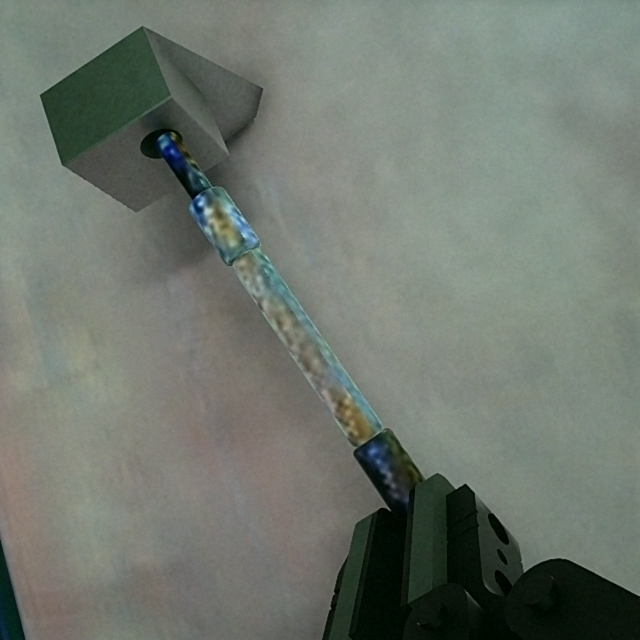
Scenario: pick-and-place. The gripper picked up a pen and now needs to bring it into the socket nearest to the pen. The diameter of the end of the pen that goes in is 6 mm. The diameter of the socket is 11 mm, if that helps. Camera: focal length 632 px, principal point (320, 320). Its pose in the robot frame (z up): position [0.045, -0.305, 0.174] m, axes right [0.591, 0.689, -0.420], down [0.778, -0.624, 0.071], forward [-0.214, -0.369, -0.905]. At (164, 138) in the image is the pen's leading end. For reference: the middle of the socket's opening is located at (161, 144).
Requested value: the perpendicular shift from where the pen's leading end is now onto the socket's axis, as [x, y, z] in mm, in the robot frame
[0.0, -2.7, -2.0]
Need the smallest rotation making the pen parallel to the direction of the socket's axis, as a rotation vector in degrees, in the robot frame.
[-1, -14, -5]
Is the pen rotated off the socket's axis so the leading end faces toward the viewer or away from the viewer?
Toward
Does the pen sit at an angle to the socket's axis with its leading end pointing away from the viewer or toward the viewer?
Toward
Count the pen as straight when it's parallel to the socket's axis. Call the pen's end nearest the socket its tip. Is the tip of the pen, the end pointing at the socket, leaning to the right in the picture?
No
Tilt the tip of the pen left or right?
Right
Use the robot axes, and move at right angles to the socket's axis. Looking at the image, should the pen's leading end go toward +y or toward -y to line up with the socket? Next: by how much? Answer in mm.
3 mm -y
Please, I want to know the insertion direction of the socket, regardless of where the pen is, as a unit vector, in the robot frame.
[-0.97, 0.15, -0.20]
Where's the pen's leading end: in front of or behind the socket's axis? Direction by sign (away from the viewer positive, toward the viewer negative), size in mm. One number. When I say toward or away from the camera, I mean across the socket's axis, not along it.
-3
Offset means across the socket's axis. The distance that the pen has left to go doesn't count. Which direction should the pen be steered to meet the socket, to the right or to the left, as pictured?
It should be steered to the left.
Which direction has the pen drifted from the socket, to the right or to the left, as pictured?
It has drifted to the right.
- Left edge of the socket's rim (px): (140, 151)
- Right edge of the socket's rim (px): (182, 137)
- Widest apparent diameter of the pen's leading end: 24 px
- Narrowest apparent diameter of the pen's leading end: 12 px
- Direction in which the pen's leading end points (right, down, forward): [-0.56, -0.81, 0.15]
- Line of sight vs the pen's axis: 61°
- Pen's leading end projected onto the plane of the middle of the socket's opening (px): (163, 134)
